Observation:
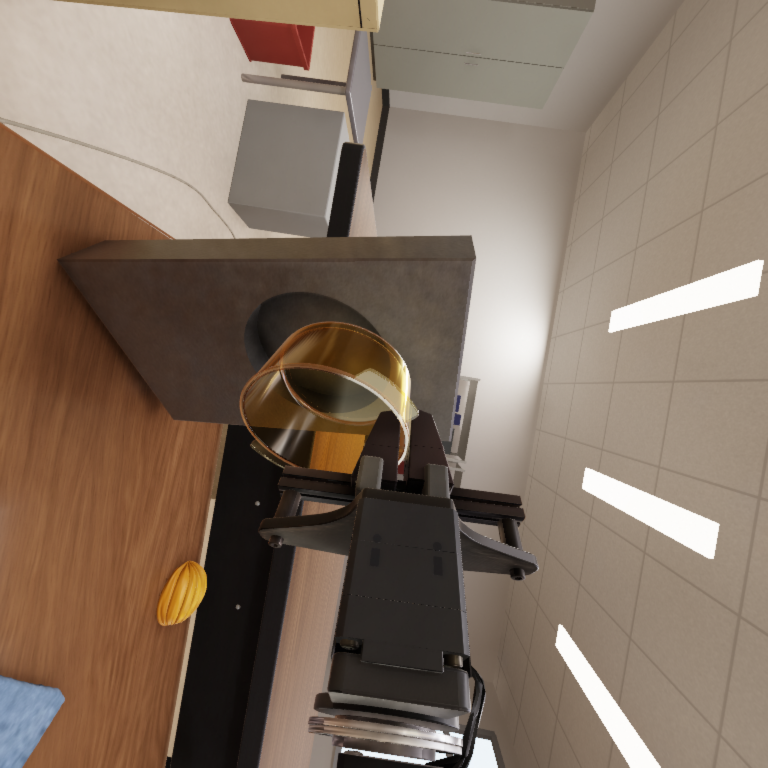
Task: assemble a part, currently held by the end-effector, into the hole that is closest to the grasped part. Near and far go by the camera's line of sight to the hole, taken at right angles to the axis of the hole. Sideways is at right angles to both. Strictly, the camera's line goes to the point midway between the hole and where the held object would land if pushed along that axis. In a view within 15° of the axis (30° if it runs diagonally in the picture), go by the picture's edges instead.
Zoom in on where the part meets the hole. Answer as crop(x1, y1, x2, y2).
crop(170, 180, 530, 540)
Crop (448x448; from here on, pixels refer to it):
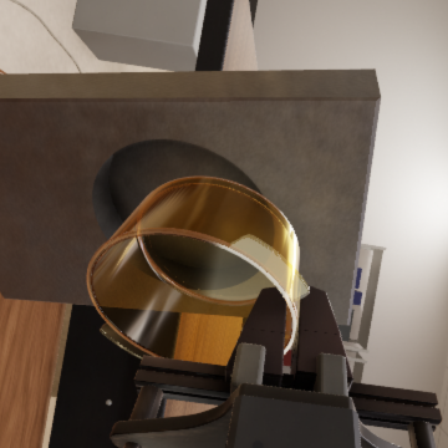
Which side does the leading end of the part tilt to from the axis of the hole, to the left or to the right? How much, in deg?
right, 1°
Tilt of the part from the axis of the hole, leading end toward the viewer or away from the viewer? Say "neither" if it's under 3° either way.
neither
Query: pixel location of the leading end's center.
[217, 247]
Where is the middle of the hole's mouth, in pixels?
[183, 226]
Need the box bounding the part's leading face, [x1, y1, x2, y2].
[137, 175, 299, 302]
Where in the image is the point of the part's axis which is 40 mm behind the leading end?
[191, 313]
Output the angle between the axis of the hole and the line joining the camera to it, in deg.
42°
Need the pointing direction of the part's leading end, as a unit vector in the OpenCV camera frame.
[0.17, -0.66, 0.73]
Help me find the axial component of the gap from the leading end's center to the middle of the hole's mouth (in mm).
4 mm
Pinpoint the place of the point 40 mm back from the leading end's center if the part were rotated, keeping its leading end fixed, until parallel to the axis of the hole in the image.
[193, 313]
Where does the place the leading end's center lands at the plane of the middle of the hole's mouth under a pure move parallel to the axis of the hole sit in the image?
[219, 242]
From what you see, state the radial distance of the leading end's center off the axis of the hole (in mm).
18 mm
